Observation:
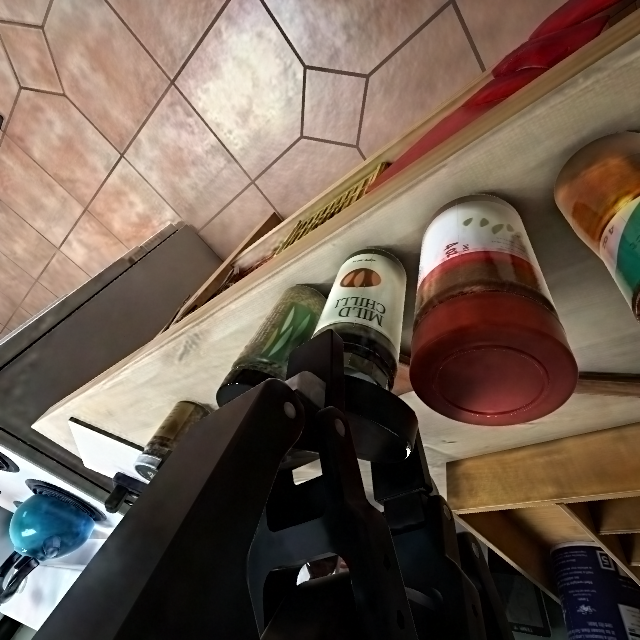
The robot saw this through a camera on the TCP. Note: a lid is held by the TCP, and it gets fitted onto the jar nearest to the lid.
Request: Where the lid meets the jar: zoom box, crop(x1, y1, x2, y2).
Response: crop(230, 210, 520, 500)
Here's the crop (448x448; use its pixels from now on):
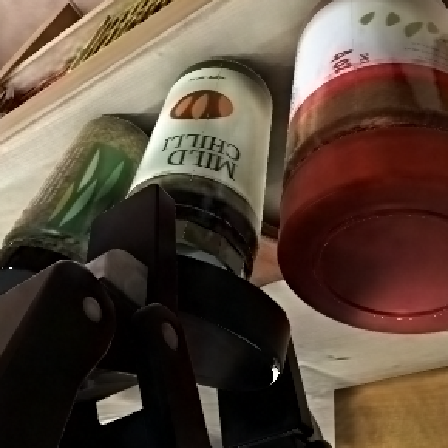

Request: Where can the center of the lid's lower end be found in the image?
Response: [192, 304]

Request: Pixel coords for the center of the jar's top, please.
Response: [174, 285]

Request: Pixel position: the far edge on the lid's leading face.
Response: [184, 338]

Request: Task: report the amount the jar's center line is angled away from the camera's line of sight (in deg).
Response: 53°

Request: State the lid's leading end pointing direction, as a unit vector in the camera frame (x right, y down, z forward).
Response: [0.34, -0.74, 0.57]

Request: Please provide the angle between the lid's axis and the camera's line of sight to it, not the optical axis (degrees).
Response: 66°

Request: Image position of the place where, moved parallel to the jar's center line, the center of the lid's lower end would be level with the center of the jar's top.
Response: [206, 242]

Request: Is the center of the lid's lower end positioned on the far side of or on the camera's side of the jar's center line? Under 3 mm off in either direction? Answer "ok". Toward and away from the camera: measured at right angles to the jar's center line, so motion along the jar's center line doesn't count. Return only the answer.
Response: camera's side

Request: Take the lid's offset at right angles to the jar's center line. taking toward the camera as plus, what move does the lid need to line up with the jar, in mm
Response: -22.7 mm

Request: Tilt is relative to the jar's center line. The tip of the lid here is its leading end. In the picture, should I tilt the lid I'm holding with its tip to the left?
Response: Yes

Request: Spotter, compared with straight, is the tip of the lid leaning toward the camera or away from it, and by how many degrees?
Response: Toward the camera, 12°

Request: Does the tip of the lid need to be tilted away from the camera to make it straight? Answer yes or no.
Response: yes
